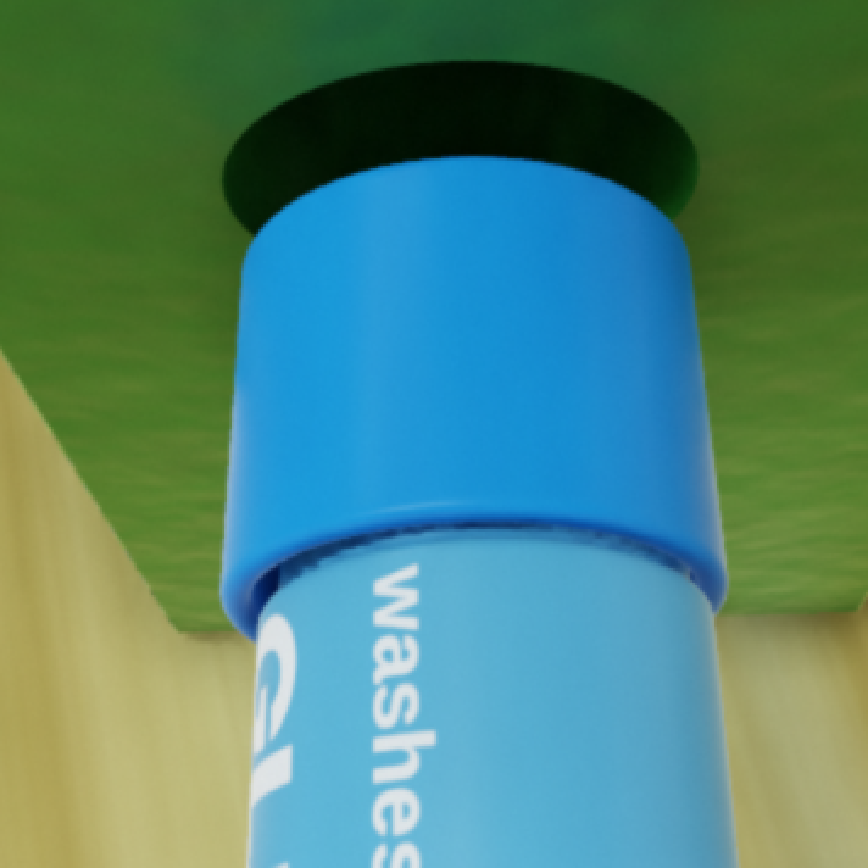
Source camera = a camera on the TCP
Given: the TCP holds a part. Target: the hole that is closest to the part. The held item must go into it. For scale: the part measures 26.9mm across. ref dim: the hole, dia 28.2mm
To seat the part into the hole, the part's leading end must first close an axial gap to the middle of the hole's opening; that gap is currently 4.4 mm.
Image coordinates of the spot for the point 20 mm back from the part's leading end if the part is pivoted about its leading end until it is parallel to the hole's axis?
(476, 606)

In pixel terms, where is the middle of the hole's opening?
(460, 187)

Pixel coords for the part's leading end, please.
(465, 273)

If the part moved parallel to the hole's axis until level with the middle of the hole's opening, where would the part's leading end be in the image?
(463, 208)

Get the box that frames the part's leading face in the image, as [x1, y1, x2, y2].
[243, 152, 689, 373]

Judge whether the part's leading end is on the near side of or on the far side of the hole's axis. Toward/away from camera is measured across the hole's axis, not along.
Far side

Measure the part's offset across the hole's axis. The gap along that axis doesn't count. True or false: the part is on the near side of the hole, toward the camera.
False

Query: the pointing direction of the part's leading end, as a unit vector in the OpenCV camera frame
[-0.01, -0.83, 0.56]

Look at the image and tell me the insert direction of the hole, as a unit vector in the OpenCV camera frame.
[-0.02, -0.87, 0.49]

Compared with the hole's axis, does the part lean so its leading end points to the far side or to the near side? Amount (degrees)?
4° to the far side

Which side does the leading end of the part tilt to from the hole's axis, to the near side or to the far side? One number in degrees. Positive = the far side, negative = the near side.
4

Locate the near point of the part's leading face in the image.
(461, 148)

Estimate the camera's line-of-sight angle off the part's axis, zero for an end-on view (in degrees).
60
